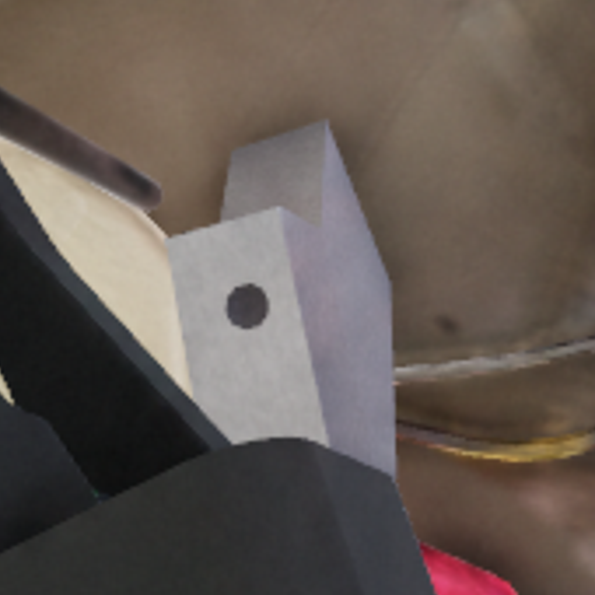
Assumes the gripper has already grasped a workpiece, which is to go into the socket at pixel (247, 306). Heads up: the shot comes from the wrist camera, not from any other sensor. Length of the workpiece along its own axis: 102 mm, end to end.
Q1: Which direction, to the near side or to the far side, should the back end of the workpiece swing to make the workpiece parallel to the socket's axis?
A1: near side

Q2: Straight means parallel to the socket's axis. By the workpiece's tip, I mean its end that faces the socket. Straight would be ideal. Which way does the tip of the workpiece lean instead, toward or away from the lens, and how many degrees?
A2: Toward the lens, 6°

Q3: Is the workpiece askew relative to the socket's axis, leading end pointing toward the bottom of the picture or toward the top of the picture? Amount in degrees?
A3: 2° down

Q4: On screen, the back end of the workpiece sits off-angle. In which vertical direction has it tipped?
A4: Up

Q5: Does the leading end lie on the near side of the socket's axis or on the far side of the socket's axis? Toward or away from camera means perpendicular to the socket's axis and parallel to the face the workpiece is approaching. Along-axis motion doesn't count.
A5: far side

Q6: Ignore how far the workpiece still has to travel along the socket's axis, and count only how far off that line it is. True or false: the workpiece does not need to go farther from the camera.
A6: True
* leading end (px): x=154, y=199
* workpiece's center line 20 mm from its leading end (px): x=86, y=163
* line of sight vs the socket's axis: 22°
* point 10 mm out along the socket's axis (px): x=223, y=297
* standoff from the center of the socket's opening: 16 mm
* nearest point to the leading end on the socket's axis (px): x=208, y=292
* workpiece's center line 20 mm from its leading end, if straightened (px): x=96, y=171
